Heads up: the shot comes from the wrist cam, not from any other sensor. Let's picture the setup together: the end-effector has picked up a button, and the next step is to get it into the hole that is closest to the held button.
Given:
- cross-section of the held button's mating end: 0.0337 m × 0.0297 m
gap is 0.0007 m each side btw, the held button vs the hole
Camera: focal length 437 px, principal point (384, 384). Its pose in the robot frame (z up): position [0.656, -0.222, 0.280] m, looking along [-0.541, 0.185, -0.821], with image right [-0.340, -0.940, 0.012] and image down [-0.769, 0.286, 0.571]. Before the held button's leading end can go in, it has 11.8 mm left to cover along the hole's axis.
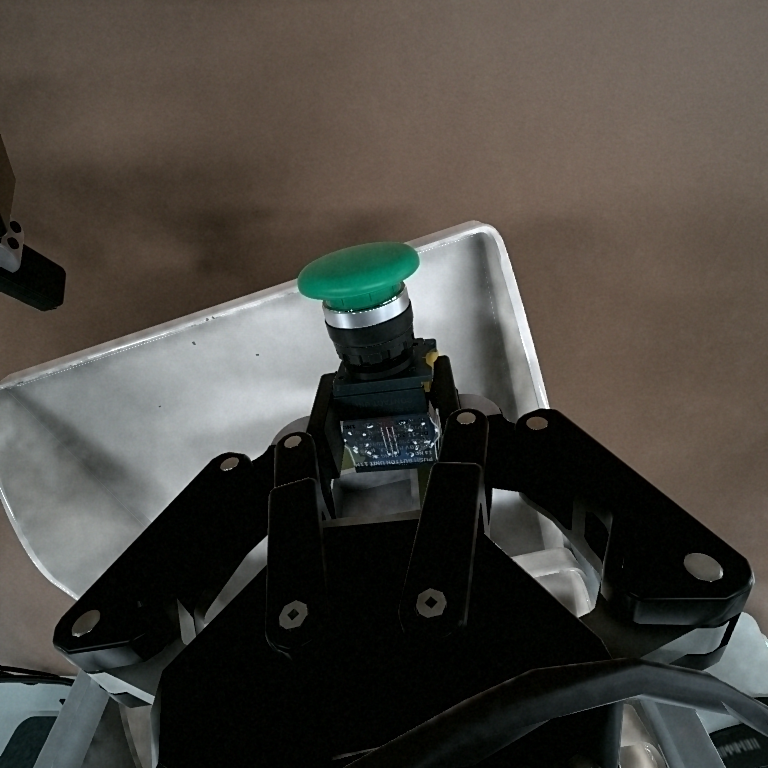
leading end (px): (399, 445)
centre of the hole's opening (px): (369, 495)
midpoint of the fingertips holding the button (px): (388, 383)
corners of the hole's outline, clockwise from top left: (333, 476), (409, 458), (413, 517), (326, 537)
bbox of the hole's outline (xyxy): [326, 458, 413, 537]
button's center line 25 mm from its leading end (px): (387, 395)
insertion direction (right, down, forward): [0.33, 0.77, 0.54]
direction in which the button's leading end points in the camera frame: [0.20, 0.83, 0.51]
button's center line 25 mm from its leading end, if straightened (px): (379, 399)
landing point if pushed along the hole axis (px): (408, 464)
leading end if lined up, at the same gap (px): (359, 476)

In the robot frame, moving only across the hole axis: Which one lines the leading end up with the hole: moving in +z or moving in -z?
+z

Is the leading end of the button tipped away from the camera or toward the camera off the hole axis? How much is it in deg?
toward, 1°

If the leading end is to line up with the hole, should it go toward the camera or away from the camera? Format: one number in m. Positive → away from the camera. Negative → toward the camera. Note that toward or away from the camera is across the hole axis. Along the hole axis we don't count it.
-0.0057

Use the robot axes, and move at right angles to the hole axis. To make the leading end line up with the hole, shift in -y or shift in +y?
+y

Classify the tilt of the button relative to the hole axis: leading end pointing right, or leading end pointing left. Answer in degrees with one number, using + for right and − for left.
-8

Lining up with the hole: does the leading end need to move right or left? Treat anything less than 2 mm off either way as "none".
left

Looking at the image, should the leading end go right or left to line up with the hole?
left

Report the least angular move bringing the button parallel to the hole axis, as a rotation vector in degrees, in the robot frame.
[0, -3, 8]

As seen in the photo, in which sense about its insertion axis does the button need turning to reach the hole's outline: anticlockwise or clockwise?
anticlockwise

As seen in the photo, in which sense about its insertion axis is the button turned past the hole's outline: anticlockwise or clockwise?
clockwise

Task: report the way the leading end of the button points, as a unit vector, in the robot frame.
[-0.99, 0.14, 0.06]

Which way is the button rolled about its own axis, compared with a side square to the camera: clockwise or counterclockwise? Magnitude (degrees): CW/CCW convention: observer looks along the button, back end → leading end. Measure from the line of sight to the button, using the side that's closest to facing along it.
clockwise, 13°

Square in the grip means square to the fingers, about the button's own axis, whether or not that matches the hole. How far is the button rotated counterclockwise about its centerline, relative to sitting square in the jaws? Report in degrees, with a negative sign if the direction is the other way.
-5
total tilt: 8°
